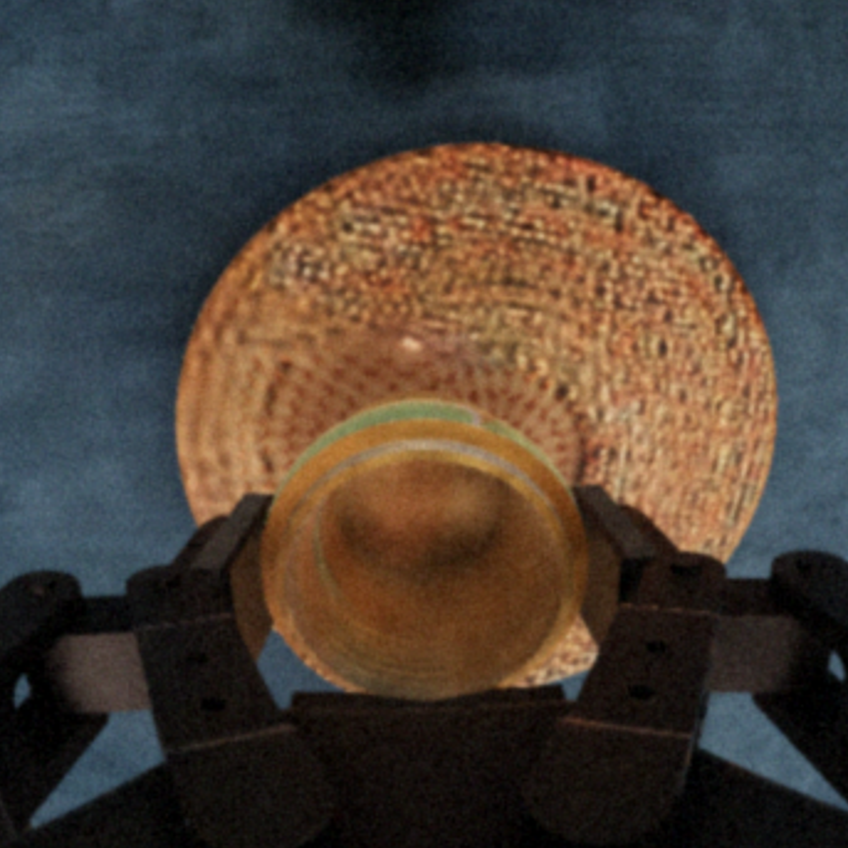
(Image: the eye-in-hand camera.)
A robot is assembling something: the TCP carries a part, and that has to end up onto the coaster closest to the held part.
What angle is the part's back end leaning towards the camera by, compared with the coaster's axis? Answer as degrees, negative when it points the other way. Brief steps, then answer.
Leading end at (422, 489)
50 mm back along its center line: (425, 586)
If it were straight, that would be at (427, 620)
The difference has a component of 32.2 px towards the camera
At about 4.54 px/mm, that's 32.2 / 4.54 = 7.1 mm
Its back end leans asin(7.1 / 50) = 8° that way, so its leading end points away from the camera
So: 8
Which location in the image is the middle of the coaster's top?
(480, 466)
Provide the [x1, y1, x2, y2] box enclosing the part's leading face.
[319, 390, 524, 580]
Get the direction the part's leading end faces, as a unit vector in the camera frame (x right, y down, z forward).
[-0.05, -0.04, 1.00]
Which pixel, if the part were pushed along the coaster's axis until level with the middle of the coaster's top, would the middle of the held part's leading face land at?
(421, 471)
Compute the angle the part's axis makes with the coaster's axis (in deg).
8°
